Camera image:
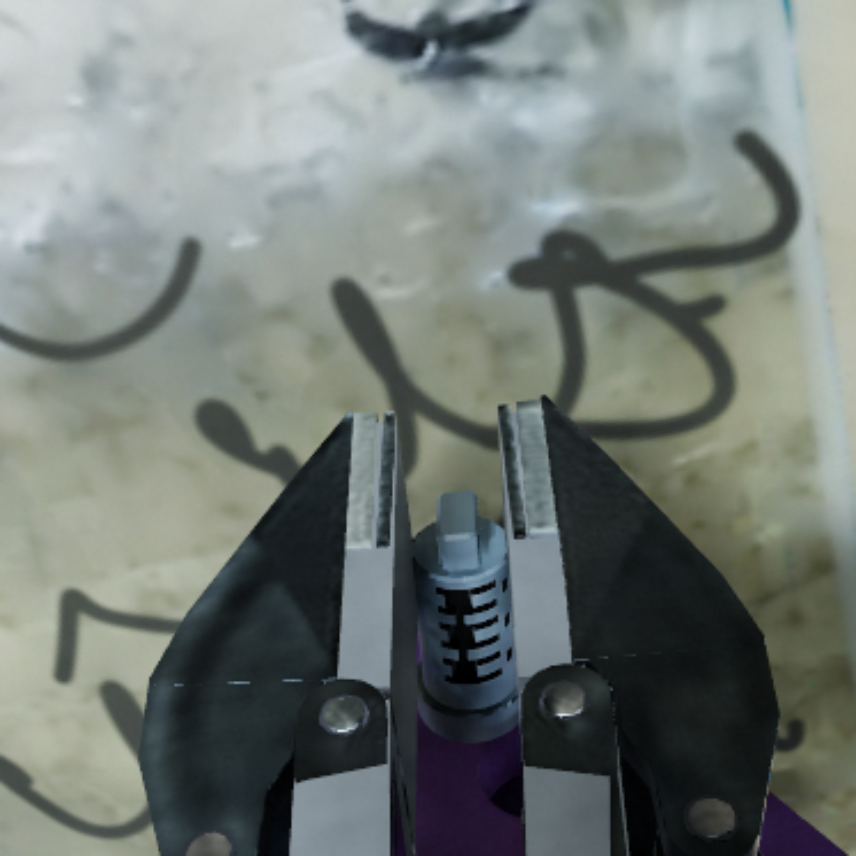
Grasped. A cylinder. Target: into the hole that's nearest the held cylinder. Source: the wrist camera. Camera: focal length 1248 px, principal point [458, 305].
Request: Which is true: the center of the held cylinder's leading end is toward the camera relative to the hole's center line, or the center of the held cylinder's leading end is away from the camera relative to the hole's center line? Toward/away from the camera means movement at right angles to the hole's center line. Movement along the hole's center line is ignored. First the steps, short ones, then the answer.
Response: Leading end at [473, 701], hole at [539, 768]
Gap along the axis ≈ 19.0 mm
Pushed straight in, it lands at [485, 801]
Its miss has a component of 28.0 px toward the camera
Scale that way ≈ 5.81 px/mm
Offset = 28.0 / 5.81 = 4.8 mm
=> Toward

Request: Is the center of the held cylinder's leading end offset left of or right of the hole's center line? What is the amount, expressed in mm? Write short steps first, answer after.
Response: Leading end at [473, 701], hole at [539, 768]
Gap along the axis ≈ 19.0 mm
Pushed straight in, it lands at [485, 801]
Its miss has a component of 56.9 px left
Scale that way ≈ 7.16 px/mm
Offset = 56.9 / 7.16 = 7.9 mm
=> 7.9 mm left

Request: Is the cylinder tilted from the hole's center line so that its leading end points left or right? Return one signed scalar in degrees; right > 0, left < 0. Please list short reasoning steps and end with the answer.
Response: Leading end at [473, 701]
30 mm back along its center line: [458, 519]
If it were straight, that would be at [451, 518]
The difference has a component of 6.4 px right
At about 8.38 px/mm, that's 6.4 / 8.38 = 0.8 mm
Its back end leans asin(0.8 / 30) = 2° that way, so its leading end points left
=> -2
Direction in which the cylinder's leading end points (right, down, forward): [0.07, 0.88, 0.48]
